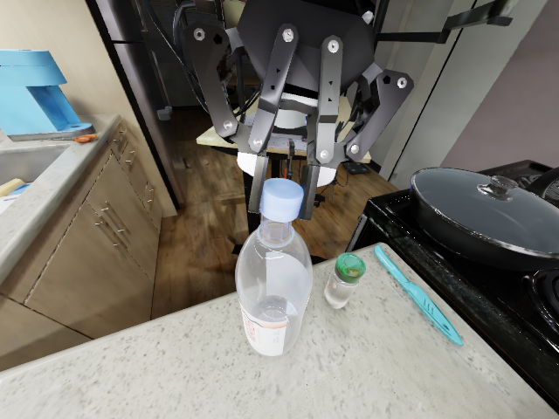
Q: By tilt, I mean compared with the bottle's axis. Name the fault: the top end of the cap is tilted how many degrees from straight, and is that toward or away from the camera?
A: 5 degrees away from the camera

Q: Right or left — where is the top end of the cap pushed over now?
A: It is pushed over to the right.

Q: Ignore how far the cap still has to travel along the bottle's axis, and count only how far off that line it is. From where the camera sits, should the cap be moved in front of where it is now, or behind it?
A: in front

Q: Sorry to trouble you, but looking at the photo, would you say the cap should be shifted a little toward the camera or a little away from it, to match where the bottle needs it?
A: toward

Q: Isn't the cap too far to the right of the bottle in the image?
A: Yes

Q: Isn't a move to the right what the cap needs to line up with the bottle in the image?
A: No

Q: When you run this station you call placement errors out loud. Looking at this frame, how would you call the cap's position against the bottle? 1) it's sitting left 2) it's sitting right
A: 2
